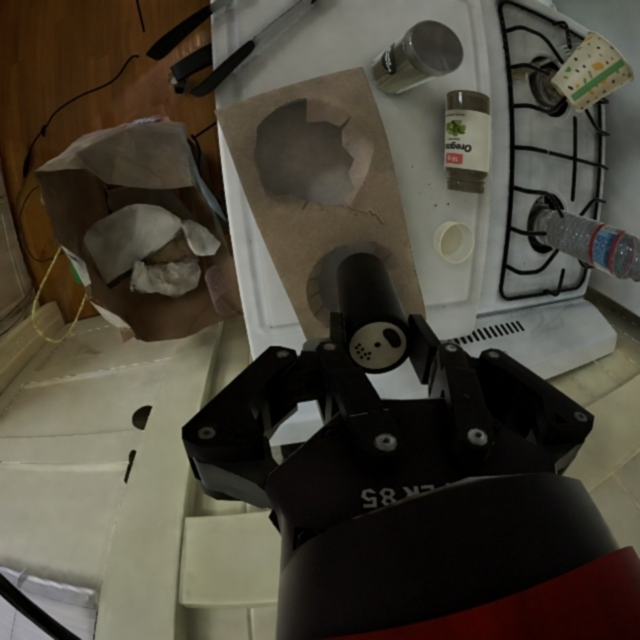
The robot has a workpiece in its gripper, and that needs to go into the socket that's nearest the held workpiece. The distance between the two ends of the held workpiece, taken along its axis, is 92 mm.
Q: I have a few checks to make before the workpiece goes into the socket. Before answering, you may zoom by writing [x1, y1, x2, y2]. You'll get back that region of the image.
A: [280, 160, 490, 370]
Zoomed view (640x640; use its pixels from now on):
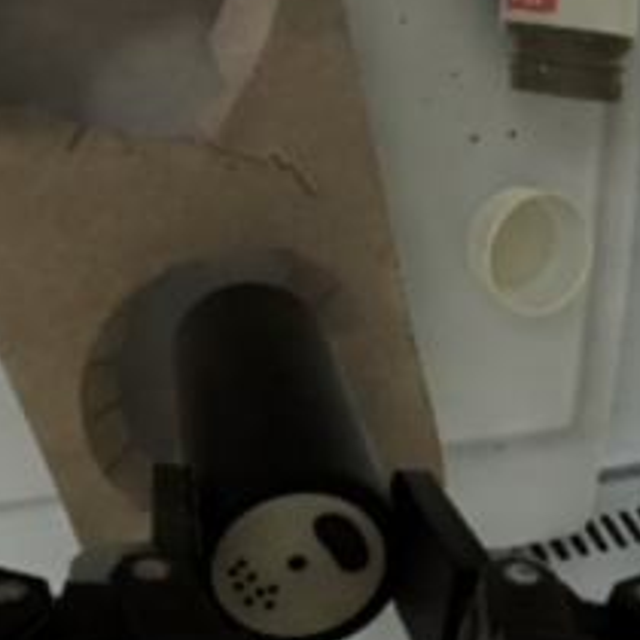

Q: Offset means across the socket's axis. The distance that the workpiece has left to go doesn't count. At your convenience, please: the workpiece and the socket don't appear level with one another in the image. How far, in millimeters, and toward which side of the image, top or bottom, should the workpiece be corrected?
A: Toward the bottom, 12.7 mm

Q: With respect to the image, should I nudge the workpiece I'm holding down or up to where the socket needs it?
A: down

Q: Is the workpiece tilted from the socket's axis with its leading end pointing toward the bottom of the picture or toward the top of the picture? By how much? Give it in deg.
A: 3° up

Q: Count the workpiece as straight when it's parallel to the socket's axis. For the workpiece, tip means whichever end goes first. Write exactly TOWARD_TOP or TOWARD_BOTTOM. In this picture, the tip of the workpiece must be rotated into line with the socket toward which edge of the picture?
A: TOWARD_BOTTOM

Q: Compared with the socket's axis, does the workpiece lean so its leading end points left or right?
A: Right

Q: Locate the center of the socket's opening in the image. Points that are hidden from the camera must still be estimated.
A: (239, 395)

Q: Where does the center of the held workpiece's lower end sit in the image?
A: (249, 357)

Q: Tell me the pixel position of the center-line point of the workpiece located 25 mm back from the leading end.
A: (259, 399)

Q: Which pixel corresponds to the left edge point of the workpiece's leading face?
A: (167, 355)

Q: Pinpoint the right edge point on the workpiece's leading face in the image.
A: (328, 359)

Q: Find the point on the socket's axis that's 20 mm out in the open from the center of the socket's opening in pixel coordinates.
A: (261, 426)

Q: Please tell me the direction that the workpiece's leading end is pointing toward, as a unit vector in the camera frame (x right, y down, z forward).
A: [0.02, -0.51, 0.86]

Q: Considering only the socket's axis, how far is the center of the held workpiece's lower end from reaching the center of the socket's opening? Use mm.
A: 5.9 mm

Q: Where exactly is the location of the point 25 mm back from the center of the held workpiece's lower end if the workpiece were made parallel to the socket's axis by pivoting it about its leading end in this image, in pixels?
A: (279, 394)

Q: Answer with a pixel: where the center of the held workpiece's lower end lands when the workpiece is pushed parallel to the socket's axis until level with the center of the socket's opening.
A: (242, 349)

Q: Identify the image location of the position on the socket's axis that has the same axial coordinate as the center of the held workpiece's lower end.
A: (245, 403)

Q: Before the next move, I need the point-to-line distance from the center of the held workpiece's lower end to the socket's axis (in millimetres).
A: 12.7
